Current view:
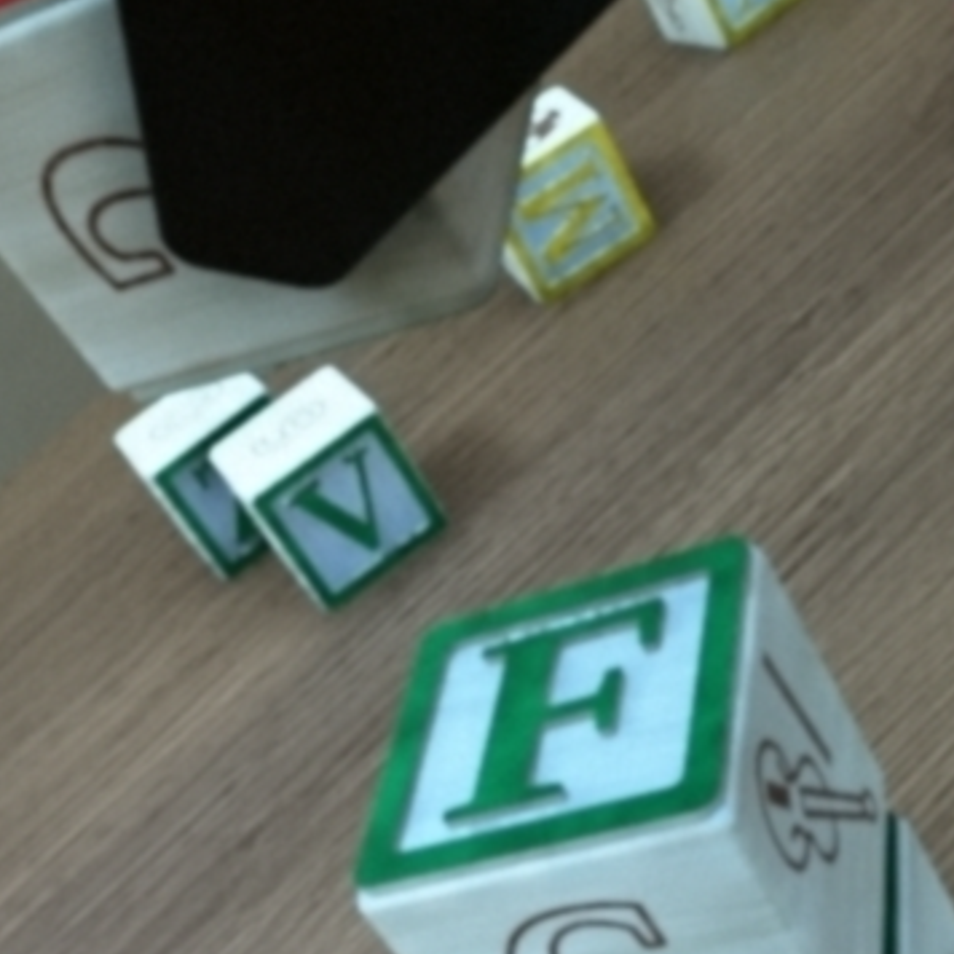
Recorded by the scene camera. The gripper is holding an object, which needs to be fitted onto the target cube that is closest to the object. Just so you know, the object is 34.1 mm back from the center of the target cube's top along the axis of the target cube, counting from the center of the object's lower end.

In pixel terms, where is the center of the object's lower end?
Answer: [343, 218]
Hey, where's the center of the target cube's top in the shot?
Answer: [552, 705]
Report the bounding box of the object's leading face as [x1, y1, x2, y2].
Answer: [127, 31, 554, 410]
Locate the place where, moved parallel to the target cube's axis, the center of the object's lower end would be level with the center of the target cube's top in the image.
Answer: [558, 567]
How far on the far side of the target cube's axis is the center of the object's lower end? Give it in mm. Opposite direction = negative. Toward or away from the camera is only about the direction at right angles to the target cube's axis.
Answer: 16.1
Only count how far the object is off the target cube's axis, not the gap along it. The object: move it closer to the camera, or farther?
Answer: Closer
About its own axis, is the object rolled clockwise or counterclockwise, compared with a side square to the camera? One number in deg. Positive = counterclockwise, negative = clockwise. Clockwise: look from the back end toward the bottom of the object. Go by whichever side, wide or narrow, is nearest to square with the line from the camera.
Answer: -31.1
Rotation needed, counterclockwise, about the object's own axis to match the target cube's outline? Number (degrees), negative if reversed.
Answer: 3.6
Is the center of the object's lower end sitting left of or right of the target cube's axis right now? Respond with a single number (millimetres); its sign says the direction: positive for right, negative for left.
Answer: 6.1
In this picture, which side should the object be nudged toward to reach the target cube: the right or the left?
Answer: It should be nudged toward the left.
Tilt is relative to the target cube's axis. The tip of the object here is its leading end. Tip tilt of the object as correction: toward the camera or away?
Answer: As correction, the tip should be tilted 9.6° toward the camera.
